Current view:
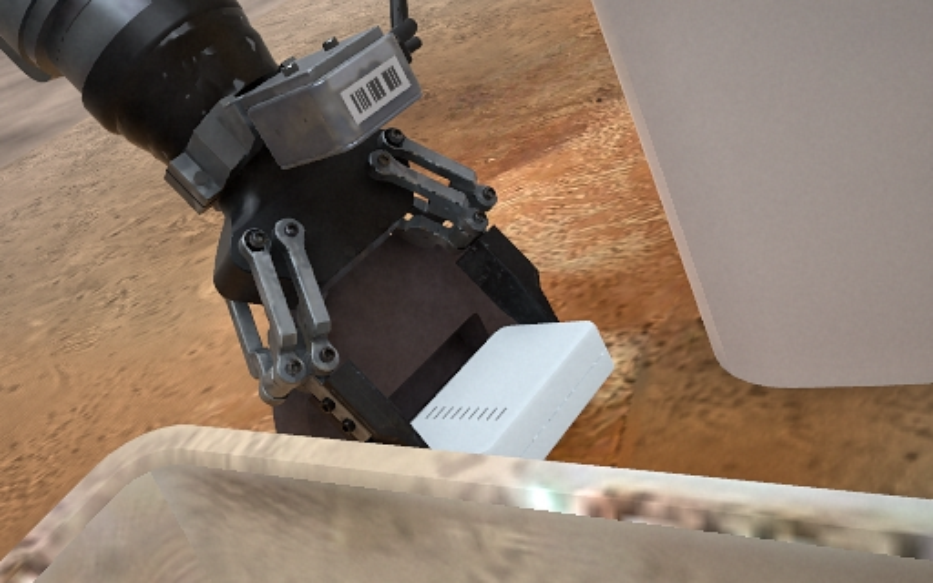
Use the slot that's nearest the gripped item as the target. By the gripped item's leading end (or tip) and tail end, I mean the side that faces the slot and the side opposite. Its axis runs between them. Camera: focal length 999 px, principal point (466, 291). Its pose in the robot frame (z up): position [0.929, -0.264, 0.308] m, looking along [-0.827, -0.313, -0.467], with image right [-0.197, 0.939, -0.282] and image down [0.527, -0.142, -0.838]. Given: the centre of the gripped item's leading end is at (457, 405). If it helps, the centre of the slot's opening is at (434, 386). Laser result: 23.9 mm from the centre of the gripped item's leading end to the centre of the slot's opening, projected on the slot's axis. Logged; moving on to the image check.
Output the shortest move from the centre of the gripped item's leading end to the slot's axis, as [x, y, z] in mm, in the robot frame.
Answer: [-11.9, 5.3, 0.1]

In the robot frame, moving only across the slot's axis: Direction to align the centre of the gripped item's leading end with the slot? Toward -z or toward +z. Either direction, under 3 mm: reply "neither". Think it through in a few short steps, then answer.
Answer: Move toward the bottom of the picture ≈ -7.8 mm, along [0.61, -0.09, -0.79]
Move further from the camera ≈ 10.4 mm, along [-0.69, 0.43, -0.58]
z: -7.8 × -0.79 + 10.4 × -0.58 = 0.1 mm
So: neither

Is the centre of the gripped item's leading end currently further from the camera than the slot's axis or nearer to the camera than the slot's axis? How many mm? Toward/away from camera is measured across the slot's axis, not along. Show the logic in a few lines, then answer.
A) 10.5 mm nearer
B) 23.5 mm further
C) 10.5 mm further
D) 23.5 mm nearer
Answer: Leading end at (457, 405), slot at (434, 386)
Gap along the axis ≈ 23.9 mm
Pushed straight in, it lands at (416, 405)
Its miss has a component of 18.4 px nearer to the camera
Scale that way ≈ 1.76 px/mm
Offset = 18.4 / 1.76 = 10.5 mm
So: A

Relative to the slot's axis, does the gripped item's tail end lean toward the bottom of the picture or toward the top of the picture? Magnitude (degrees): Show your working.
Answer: Leading end at (457, 405)
50 mm back along its center line: (553, 405)
If it were straight, that would be at (554, 404)
The difference has a component of 1.8 px toward the bottom of the picture
At about 2.78 px/mm, that's 1.8 / 2.78 = 0.6 mm
Its tail end leans asin(0.6 / 50) = 1° that way, so its leading end points toward the top of the picture
So: down, 1°

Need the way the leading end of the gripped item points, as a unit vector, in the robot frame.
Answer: [-0.41, -0.89, -0.19]
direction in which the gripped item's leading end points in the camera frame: [-0.71, 0.07, 0.70]
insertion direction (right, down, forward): [-0.71, 0.09, 0.70]
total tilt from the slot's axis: 1°
